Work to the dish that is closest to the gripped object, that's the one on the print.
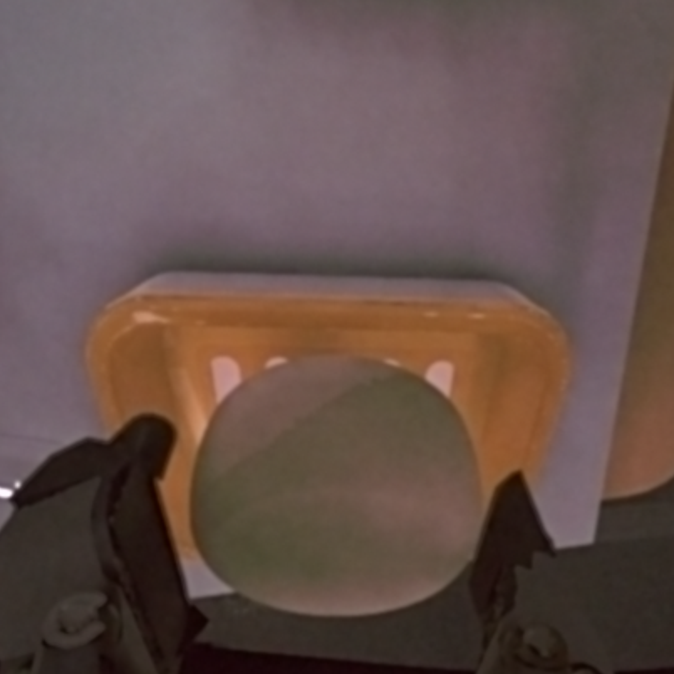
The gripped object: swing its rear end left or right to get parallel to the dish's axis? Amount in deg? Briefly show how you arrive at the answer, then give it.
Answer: Leading end at (338, 451)
30 mm back along its center line: (336, 552)
If it were straight, that would be at (339, 533)
The difference has a component of 2.9 px left
At about 4.58 px/mm, that's 2.9 / 4.58 = 0.6 mm
Its rear end leans asin(0.6 / 30) = 1° that way, so its leading end points right
=> Right, 1°
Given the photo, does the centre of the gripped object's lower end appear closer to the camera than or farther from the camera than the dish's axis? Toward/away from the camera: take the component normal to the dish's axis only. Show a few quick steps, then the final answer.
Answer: Leading end at (338, 451), dish at (333, 459)
Gap along the axis ≈ 16.3 mm
Pushed straight in, it lands at (338, 417)
Its miss has a component of 41.9 px closer to the camera
Scale that way ≈ 2.85 px/mm
Offset = 41.9 / 2.85 = 14.7 mm
=> Closer
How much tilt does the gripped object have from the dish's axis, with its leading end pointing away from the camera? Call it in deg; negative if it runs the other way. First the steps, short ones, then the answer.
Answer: Leading end at (338, 451)
30 mm back along its center line: (336, 552)
If it were straight, that would be at (339, 533)
The difference has a component of 21.3 px farther from the camera
At about 3.22 px/mm, that's 21.3 / 3.22 = 6.6 mm
Its rear end leans asin(6.6 / 30) = 13° that way, so its leading end points closer to the camera
=> -13
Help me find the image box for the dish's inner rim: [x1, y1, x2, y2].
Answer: [91, 323, 567, 554]
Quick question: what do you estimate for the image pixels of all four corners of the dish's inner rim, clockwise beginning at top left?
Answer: (91, 323), (567, 334), (500, 554), (158, 553)
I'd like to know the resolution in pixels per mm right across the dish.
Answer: 3.3
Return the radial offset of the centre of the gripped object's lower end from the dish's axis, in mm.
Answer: 14.8 mm
